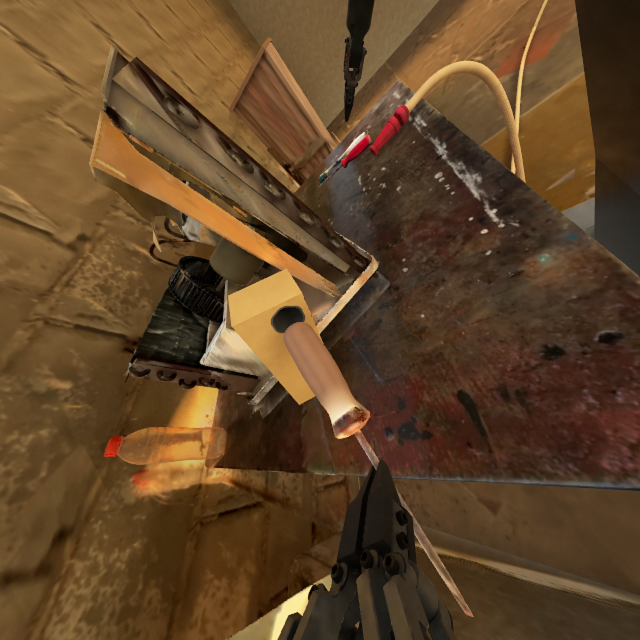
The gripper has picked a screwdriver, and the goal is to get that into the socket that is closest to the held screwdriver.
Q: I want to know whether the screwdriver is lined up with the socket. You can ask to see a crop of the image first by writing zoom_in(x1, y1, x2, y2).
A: zoom_in(210, 230, 410, 430)
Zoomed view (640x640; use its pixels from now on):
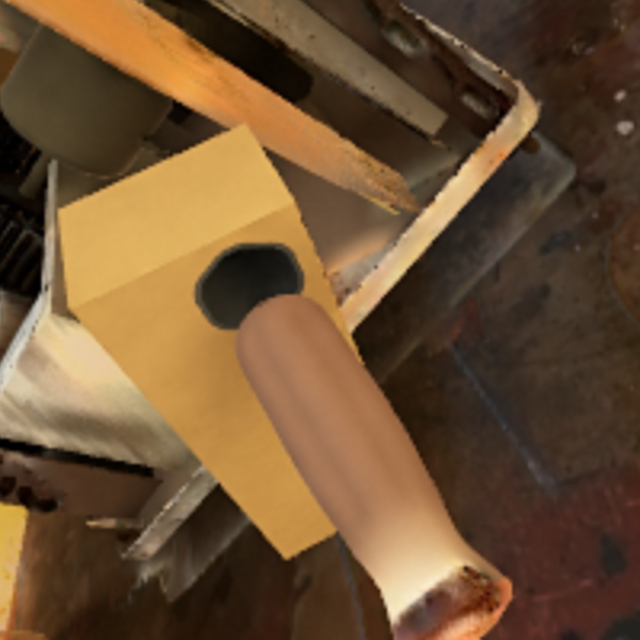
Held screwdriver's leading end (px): x=269, y=315
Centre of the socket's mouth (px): x=251, y=287
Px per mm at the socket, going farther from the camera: 2.3
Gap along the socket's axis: 16.4 mm
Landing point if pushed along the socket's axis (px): x=255, y=284

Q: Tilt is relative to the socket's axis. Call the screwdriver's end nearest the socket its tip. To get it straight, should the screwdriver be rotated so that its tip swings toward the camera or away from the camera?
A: Away from the camera

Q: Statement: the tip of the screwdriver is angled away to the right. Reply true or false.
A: false

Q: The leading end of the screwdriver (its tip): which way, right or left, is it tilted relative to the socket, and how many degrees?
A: Left, 6.2°

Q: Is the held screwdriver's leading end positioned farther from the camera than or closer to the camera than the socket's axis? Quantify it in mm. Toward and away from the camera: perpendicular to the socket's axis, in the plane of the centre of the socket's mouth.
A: Closer, 0.7 mm
